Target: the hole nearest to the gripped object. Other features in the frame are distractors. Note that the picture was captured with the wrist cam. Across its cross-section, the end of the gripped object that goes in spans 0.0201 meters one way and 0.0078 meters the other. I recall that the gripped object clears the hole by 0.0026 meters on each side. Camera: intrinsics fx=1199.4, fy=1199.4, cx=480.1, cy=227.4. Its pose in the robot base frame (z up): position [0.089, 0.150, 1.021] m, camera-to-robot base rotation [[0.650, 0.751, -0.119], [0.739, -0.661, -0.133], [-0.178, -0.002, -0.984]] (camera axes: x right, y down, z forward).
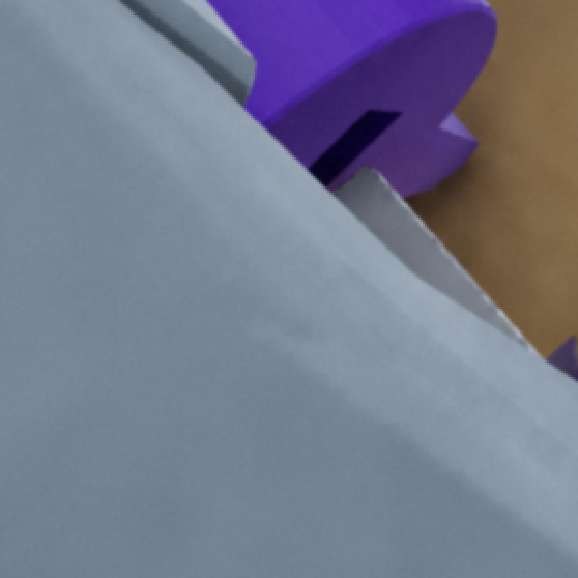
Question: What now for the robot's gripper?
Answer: Swing the gripped object's tail end 3.8° away from the camera, pivoting on its leading end. Roll it 13.0° counterclockwise, as seen from its tail end. Shift the gripped object 3.4 mm right and 2.6 mm towards the camera. Then guide it straight in.
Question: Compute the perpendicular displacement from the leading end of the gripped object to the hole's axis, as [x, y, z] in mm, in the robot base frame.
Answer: [0.0, 3.9, 1.8]
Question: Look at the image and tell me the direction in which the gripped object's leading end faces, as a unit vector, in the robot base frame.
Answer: [-1.00, -0.02, -0.06]
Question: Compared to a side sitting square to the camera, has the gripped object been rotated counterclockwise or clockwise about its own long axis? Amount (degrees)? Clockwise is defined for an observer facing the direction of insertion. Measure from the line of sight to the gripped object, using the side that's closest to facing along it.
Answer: 6.6° counterclockwise
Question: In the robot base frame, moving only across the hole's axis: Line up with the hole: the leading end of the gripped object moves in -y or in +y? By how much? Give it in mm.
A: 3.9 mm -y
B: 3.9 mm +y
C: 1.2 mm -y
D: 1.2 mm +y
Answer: B
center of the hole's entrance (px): [315, 180]
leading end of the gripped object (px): [311, 217]
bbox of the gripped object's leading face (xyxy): [242, 159, 377, 273]
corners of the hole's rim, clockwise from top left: [224, 251], [368, 109], [403, 112], [269, 242]
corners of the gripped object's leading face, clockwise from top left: [242, 267], [363, 159], [377, 170], [262, 273]
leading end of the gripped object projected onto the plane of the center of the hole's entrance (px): [297, 201]
